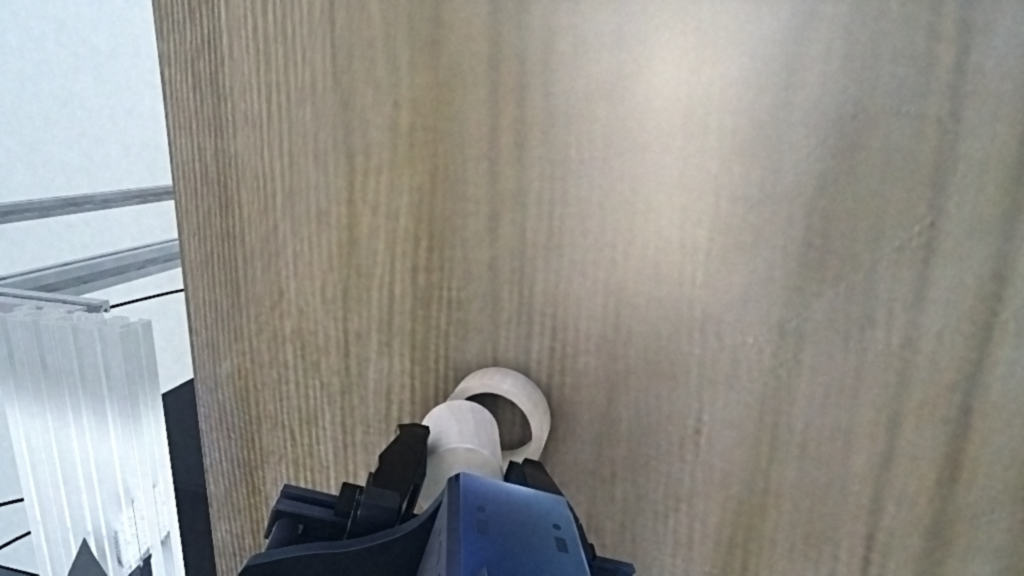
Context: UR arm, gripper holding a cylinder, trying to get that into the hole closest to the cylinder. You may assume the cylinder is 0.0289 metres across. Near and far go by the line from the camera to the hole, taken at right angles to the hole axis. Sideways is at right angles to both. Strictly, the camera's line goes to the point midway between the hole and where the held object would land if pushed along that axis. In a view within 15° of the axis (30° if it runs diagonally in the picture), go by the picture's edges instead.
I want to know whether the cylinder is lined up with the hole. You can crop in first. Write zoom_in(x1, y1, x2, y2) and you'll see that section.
zoom_in(350, 320, 600, 570)
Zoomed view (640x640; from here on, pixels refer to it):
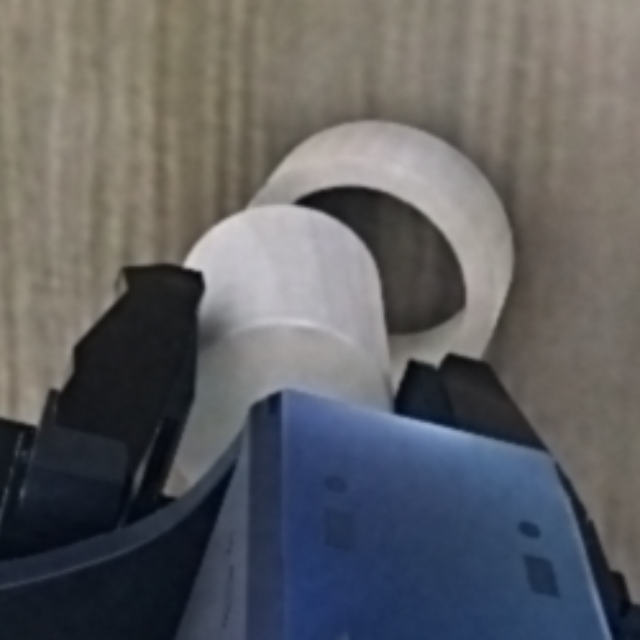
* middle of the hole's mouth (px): (359, 287)
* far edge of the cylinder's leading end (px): (234, 374)
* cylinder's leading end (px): (279, 294)

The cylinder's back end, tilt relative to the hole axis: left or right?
right
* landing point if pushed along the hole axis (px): (300, 263)
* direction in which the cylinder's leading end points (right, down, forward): [-0.09, -0.29, 0.95]
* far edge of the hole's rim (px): (310, 364)
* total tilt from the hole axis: 19°
